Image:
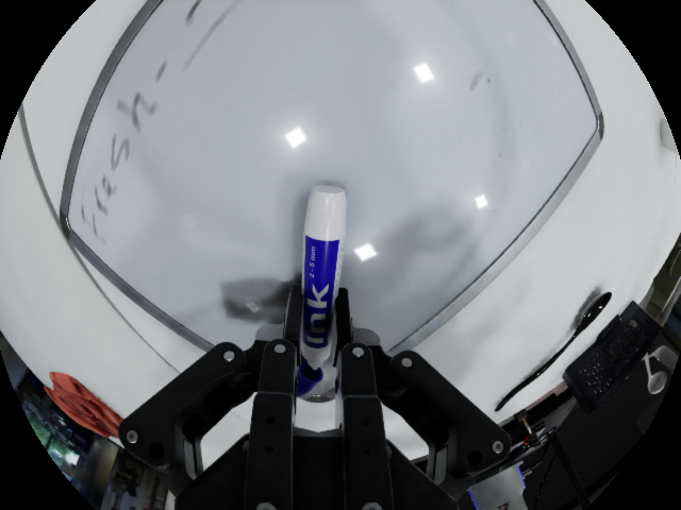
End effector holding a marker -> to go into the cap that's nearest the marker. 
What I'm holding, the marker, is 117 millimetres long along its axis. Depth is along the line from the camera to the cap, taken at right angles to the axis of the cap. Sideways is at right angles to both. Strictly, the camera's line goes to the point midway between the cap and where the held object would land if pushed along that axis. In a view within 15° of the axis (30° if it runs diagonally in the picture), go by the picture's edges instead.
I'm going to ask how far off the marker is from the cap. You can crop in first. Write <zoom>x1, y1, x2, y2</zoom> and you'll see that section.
<zoom>270, 310, 380, 420</zoom>
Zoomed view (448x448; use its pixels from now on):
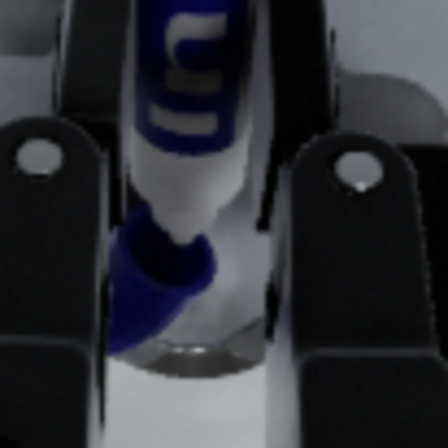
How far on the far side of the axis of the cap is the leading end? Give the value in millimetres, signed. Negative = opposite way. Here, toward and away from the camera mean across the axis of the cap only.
+1
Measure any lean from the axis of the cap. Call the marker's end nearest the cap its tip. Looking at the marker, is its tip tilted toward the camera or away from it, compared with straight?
away
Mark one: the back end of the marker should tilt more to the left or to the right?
right
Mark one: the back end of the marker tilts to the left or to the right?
left
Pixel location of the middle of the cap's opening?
(167, 250)
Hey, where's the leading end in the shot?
(182, 235)
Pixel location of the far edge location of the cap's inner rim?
(188, 227)
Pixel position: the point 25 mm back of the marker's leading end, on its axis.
(188, 141)
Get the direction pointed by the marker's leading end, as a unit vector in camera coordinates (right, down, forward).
[-0.11, 0.87, 0.48]
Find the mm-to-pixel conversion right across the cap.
6.0
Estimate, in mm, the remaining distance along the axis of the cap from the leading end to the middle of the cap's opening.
4 mm
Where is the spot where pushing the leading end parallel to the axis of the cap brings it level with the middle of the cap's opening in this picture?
(170, 248)
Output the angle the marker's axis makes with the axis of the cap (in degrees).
26
